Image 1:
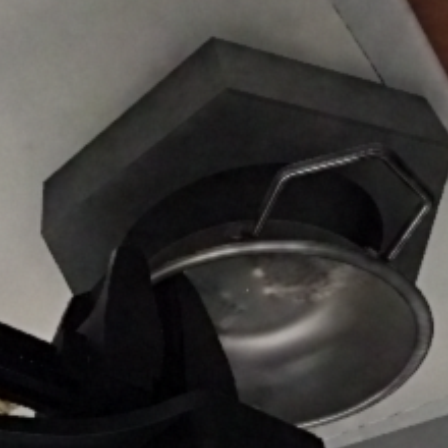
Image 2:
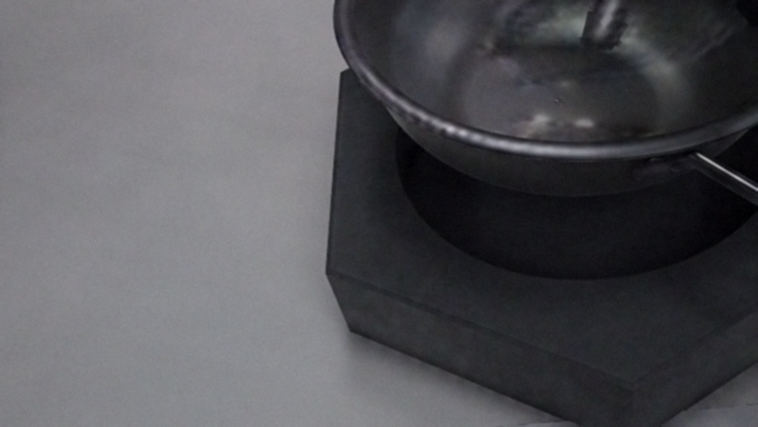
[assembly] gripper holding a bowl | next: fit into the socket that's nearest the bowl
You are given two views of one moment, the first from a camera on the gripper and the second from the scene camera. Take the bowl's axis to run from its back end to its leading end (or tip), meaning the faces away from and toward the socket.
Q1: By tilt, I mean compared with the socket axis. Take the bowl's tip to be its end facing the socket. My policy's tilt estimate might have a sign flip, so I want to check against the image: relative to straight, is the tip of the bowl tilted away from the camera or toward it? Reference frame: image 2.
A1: The tip is tilted toward the camera.
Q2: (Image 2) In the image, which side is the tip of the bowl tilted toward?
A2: Left
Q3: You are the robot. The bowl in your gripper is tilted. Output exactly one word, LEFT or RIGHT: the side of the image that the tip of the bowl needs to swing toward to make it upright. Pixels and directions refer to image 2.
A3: RIGHT
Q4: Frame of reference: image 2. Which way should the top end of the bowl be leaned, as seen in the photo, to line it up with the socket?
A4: Left
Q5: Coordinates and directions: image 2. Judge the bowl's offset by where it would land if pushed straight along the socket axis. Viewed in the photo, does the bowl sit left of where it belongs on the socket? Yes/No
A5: Yes
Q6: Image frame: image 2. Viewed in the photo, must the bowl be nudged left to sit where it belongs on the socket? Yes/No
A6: No
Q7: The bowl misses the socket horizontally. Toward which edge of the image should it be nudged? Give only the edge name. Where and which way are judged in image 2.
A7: right
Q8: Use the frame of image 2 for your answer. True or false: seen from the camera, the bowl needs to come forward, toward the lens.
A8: True
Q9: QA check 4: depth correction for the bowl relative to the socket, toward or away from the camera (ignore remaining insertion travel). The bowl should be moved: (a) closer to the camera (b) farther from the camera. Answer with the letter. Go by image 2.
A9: a
